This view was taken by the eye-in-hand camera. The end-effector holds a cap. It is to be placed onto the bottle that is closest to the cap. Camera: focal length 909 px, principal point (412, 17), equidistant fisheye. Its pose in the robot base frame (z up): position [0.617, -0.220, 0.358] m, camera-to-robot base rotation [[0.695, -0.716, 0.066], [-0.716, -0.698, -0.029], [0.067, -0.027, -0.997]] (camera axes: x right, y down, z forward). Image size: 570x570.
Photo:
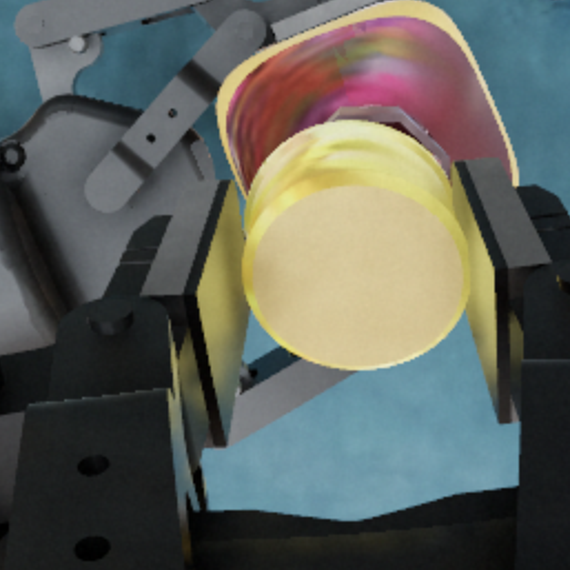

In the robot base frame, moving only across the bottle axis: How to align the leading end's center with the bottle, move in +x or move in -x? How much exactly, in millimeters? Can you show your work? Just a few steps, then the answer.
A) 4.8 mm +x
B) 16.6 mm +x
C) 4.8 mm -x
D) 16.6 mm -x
Move right ≈ 3.5 mm, along [0.70, -0.72, 0.00]
Move down in the image ≈ -3.2 mm, along [-0.72, -0.70, 0.00]
x: 3.5 × 0.7 + -3.2 × -0.72 = 4.8 mm
Final answer: A

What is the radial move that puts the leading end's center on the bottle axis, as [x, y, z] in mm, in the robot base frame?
[4.7, -0.3, 0.0]

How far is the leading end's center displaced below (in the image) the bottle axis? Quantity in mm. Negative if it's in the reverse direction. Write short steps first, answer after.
Leading end at (350, 218), bottle at (372, 191)
Gap along the axis ≈ 7.5 mm
Pushed straight on, it lands at (350, 209)
Its miss has a component of 18.7 px down in the image
Scale that way ≈ 5.9 px/mm
Offset = 18.7 / 5.9 = 3.2 mm
Final answer: 3.2

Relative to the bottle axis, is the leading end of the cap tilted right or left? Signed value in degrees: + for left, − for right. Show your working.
Leading end at (350, 218)
20 mm back along its center line: (353, 272)
If it were straight, that would be at (350, 246)
The difference has a component of 2.5 px right
At about 7.32 px/mm, that's 2.5 / 7.32 = 0.3 mm
Its back end leans asin(0.3 / 20) = 1° that way, so its leading end points left
Final answer: 1

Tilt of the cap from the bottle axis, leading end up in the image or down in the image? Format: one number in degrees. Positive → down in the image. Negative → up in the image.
-11

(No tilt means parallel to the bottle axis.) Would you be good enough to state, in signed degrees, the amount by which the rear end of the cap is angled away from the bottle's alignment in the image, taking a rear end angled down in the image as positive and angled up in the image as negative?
+11°
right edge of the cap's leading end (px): (455, 216)
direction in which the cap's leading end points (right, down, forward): [-0.08, -0.16, 0.98]
